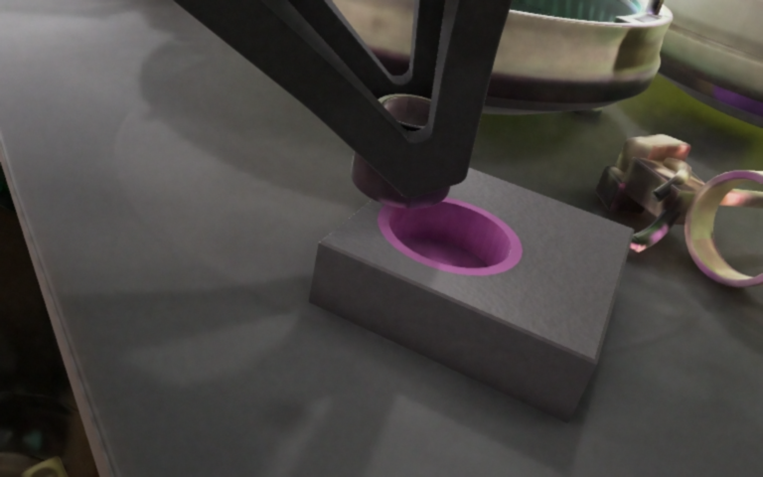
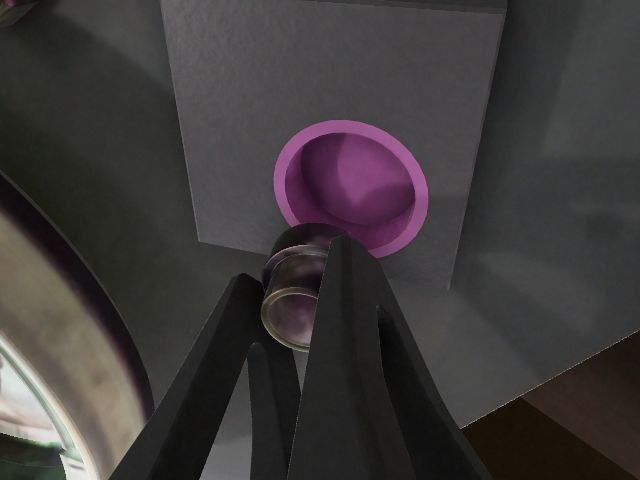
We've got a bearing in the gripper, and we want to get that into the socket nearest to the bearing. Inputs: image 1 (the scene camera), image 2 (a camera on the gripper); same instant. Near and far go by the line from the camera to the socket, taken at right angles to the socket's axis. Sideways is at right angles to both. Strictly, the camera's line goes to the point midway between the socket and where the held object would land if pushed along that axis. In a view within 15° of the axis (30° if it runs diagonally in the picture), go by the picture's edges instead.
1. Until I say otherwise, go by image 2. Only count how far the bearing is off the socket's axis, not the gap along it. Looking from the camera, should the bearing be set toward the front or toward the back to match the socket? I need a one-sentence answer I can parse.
It should be set toward the front.
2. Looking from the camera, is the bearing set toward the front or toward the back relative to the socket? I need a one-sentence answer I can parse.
It is set toward the back.
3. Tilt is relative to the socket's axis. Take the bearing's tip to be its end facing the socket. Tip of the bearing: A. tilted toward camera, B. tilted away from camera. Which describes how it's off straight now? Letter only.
B
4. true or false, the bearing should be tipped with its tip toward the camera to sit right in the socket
true
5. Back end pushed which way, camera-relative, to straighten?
Away from the camera.
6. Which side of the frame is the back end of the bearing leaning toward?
Right
